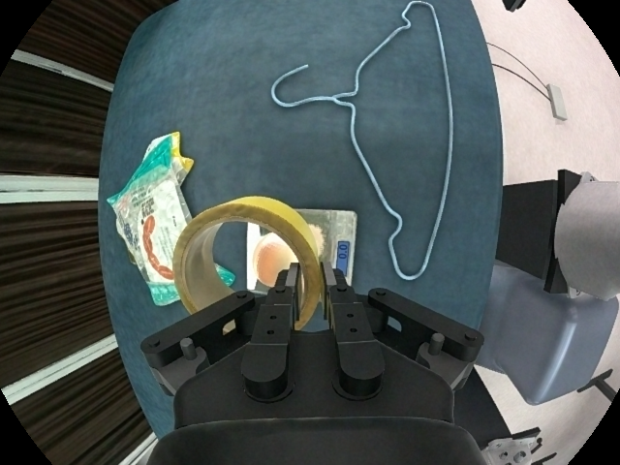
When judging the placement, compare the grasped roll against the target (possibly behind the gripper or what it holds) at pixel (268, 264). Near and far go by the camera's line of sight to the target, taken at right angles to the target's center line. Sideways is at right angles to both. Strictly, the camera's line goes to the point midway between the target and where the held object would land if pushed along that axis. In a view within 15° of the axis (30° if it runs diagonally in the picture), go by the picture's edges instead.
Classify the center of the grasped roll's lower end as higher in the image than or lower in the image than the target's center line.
Higher

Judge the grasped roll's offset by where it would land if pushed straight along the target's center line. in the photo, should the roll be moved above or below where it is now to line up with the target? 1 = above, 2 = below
2

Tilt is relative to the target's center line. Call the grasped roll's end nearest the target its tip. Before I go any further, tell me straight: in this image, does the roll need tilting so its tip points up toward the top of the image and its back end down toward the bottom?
No

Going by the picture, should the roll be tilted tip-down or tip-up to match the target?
tip-down

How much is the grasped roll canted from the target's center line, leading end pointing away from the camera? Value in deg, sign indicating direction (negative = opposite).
7.4
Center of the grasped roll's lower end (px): (257, 257)
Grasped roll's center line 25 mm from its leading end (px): (250, 268)
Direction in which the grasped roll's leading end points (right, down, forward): [0.00, -0.23, 0.97]
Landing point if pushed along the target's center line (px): (267, 252)
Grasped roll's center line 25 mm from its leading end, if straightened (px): (243, 264)
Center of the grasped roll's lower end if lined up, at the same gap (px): (258, 270)
